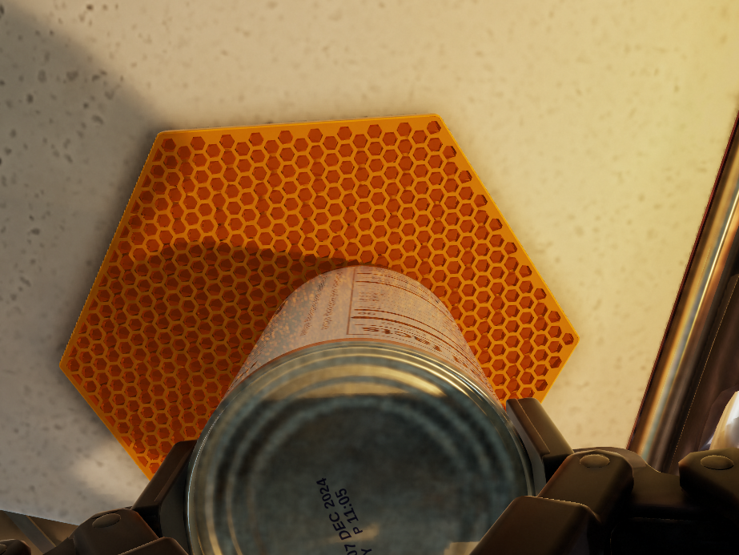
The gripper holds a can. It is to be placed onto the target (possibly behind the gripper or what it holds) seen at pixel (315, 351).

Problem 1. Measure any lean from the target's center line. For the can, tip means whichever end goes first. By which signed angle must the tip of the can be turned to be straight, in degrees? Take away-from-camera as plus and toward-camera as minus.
-7.0°
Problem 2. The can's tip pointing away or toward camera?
away
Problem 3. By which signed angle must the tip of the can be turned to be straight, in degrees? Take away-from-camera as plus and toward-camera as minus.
-7.0°
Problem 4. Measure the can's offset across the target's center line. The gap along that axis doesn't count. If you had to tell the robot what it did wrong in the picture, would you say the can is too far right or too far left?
I'd say it's too far right.
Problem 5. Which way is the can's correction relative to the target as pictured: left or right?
Left
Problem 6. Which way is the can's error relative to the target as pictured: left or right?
Right
